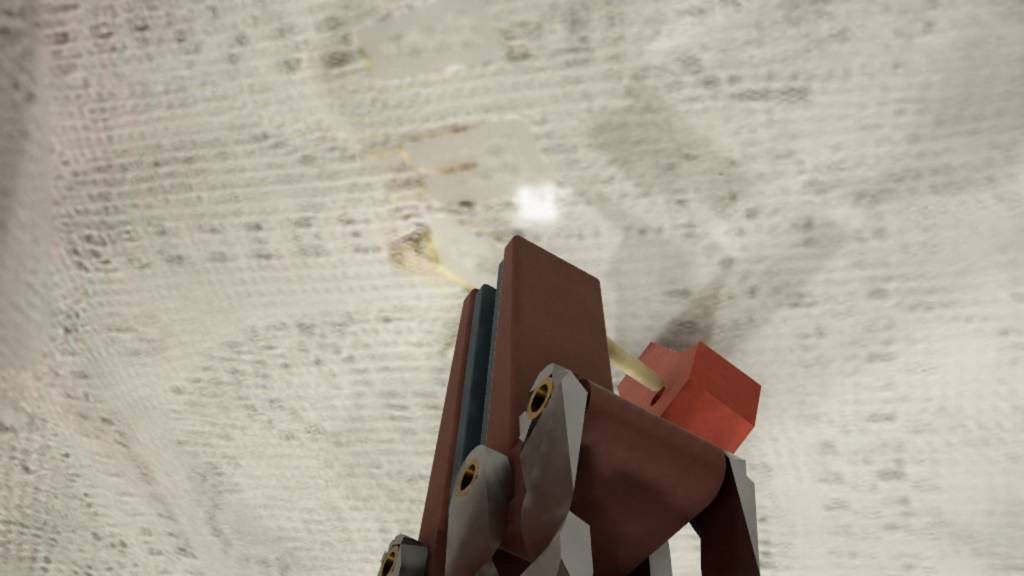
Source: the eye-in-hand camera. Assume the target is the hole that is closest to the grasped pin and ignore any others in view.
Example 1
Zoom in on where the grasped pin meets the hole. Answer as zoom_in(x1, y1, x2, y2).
zoom_in(600, 320, 700, 420)
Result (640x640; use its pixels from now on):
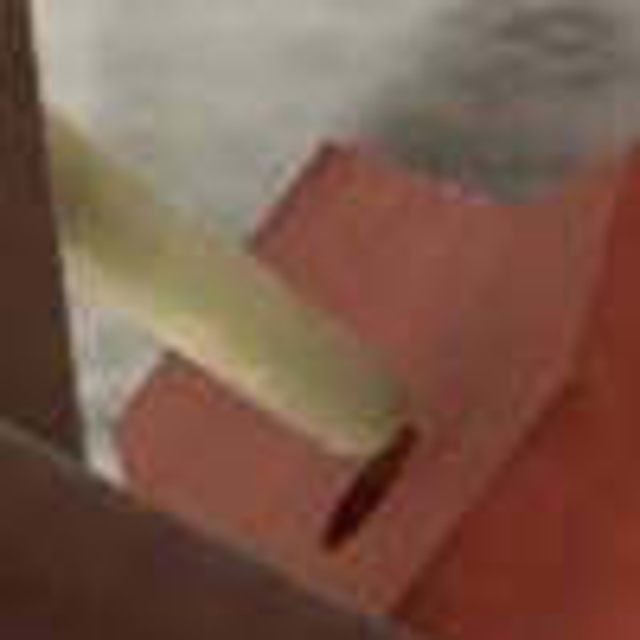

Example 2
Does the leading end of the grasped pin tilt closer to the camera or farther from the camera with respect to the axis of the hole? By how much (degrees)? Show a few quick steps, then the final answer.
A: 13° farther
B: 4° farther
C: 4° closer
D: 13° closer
If it were straight, the grasped pin would be seen about 78° from end-on
It's seen about 65° from end-on
Its rear end leans 78 - 65 = 13° closer to the camera, so its leading end points farther from the camera
So: A

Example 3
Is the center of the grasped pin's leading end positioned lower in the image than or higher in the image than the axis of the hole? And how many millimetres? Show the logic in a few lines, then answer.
Leading end at (385, 425), hole at (369, 487)
Gap along the axis ≈ 0.8 mm
Pushed straight in, it lands at (404, 439)
Its miss has a component of 59.6 px up in the image
Scale that way ≈ 29.8 px/mm
Offset = 59.6 / 29.8 = 2.0 mm
So: 2.0 mm higher
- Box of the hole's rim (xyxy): [322, 424, 417, 551]
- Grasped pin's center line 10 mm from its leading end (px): (158, 265)
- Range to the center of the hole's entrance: 21.0 cm
